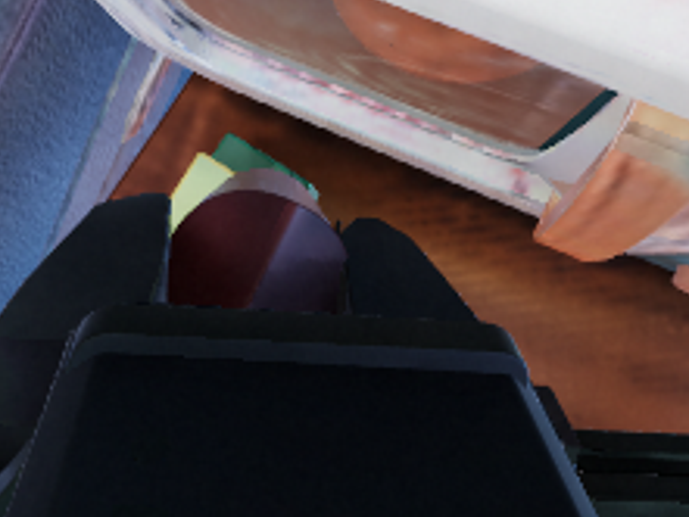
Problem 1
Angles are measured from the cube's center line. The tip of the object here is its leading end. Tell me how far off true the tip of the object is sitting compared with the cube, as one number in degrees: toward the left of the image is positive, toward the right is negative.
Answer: 8°
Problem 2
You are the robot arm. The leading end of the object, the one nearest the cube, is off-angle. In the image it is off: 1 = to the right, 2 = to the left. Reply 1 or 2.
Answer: 2
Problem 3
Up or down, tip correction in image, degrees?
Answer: Down 10°
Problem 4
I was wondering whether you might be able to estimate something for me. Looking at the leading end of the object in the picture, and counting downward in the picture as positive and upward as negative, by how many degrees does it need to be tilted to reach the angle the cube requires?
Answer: +10°
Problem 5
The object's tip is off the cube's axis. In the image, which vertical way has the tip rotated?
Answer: Up
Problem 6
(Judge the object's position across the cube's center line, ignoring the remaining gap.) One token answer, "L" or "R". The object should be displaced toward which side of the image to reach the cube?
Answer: L
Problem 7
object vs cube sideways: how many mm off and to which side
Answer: 12 mm, right
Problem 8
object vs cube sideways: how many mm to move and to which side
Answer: 12 mm, left
